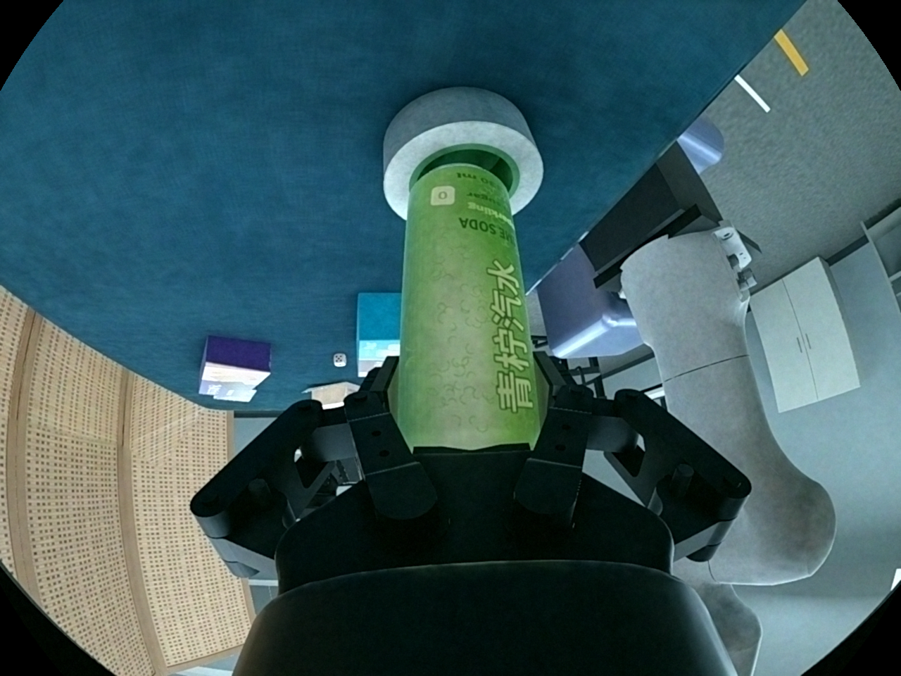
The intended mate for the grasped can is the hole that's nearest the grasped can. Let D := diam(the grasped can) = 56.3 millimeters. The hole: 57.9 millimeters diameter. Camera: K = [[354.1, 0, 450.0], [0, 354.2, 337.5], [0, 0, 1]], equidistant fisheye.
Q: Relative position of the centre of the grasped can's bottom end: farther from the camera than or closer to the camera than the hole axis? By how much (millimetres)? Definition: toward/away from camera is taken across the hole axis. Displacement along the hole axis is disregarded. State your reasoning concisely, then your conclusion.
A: Leading end at (458, 196), hole at (465, 185)
Gap along the axis ≈ 10.0 mm
Pushed straight in, it lands at (455, 183)
Its miss has a component of 3.3 px closer to the camera
Scale that way ≈ 1.13 px/mm
Offset = 3.3 / 1.13 = 2.9 mm
=> 2.9 mm closer
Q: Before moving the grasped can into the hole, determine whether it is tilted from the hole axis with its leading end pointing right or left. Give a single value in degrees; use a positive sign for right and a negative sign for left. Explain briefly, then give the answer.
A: Leading end at (458, 196)
50 mm back along its center line: (461, 265)
If it were straight, that would be at (470, 270)
The difference has a component of 8.1 px left
At about 2.03 px/mm, that's 8.1 / 2.03 = 4.0 mm
Its rear end leans asin(4.0 / 50) = 5° that way, so its leading end points right
=> 5
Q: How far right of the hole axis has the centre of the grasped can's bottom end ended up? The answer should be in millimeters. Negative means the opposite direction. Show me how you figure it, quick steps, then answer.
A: Leading end at (458, 196), hole at (465, 185)
Gap along the axis ≈ 10.0 mm
Pushed straight in, it lands at (455, 183)
Its miss has a component of 8.6 px left
Scale that way ≈ 1.7 px/mm
Offset = 8.6 / 1.7 = 5.1 mm
=> -5.1
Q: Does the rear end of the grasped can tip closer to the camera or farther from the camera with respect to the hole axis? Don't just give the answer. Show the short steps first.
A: If it were straight, the grasped can would be seen about 49° from end-on
It's seen about 43° from end-on
Its rear end leans 49 - 43 = 6° closer to the camera, so its leading end points farther from the camera
=> closer
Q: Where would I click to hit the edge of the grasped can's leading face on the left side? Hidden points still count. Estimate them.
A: (415, 202)
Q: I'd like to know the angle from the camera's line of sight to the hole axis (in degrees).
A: 47
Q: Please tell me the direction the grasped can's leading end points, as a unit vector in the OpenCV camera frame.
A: [-0.02, -0.91, 0.41]
